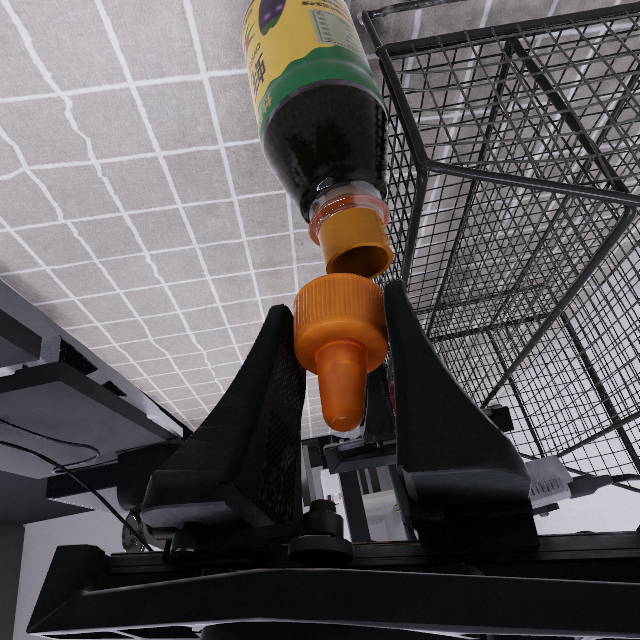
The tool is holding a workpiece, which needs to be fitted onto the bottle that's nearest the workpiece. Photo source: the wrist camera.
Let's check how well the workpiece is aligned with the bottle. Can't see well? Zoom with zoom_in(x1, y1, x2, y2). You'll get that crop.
zoom_in(180, 140, 500, 460)
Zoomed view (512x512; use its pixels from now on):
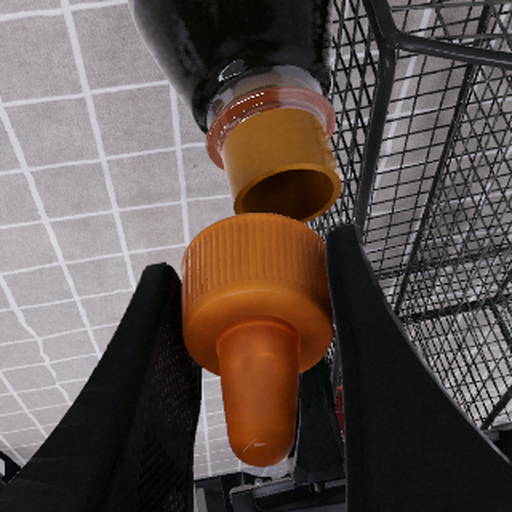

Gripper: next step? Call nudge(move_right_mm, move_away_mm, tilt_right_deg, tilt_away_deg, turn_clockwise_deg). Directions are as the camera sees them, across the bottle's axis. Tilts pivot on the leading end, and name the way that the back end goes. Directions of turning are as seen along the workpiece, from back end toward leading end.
nudge(10.5, 3.8, 7, 17, 0)

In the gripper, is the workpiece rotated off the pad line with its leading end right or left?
Left
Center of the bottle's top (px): (287,198)
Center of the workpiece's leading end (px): (255,267)
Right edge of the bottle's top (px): (342,184)
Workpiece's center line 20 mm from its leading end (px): (258,340)
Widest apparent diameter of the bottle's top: 111 px
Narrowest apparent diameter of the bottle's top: 61 px
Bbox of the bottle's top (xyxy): [234, 163, 342, 229]
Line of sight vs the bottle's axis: 57°
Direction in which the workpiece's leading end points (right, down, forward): [0.00, -0.73, 0.69]
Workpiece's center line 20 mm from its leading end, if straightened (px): (275,353)
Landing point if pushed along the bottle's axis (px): (240,201)
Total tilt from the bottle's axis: 18°
